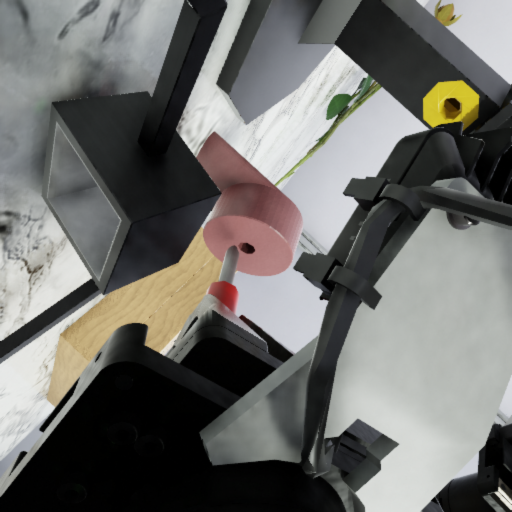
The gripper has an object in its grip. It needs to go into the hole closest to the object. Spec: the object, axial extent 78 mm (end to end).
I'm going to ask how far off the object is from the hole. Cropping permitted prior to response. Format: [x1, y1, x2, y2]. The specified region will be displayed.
[170, 210, 270, 310]
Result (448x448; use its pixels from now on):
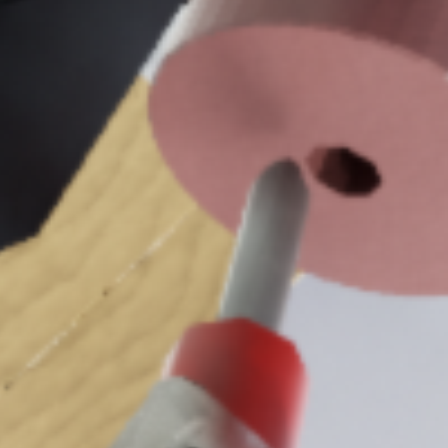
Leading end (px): x=286, y=167
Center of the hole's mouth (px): x=343, y=171
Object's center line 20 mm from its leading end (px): x=261, y=272
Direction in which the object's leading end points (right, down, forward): [0.11, -0.63, 0.77]
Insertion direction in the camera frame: [0.30, -0.77, 0.56]
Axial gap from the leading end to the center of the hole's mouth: 4.6 mm
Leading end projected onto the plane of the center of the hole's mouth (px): x=298, y=139
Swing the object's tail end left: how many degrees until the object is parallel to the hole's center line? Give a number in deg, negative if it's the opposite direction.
6.5
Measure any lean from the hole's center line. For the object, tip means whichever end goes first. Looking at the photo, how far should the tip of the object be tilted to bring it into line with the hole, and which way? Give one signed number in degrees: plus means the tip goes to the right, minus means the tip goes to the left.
6.5°
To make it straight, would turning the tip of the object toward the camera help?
Yes
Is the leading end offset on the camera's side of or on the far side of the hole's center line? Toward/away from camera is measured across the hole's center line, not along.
Camera's side
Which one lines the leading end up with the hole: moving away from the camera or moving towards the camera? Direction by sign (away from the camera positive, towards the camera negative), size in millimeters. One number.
2.6
